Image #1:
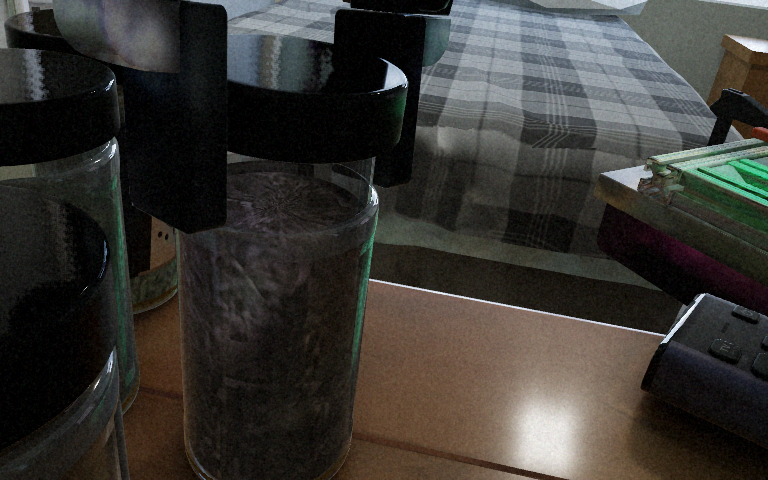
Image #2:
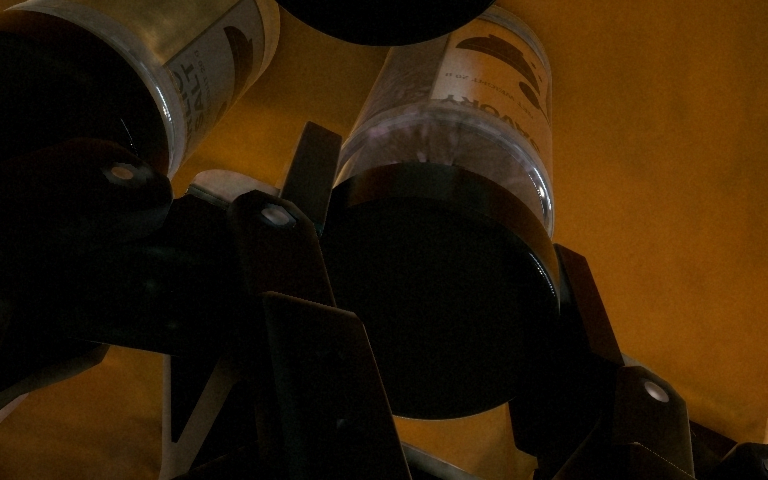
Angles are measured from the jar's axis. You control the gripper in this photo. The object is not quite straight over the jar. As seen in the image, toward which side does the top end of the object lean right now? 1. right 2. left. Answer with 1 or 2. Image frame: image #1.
1

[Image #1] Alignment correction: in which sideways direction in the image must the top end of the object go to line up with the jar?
Left

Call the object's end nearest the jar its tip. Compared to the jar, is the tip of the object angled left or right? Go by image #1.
Left.

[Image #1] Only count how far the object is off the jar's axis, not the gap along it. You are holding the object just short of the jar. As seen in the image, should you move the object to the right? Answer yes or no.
No

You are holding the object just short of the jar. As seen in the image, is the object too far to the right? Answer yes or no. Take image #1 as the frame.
Yes

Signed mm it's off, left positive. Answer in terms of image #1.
-1.9 mm

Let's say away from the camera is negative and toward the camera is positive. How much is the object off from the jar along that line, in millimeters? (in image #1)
+0.6 mm

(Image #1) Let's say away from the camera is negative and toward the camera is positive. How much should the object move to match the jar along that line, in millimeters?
-0.6 mm

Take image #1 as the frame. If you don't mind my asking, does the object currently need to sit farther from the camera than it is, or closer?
farther
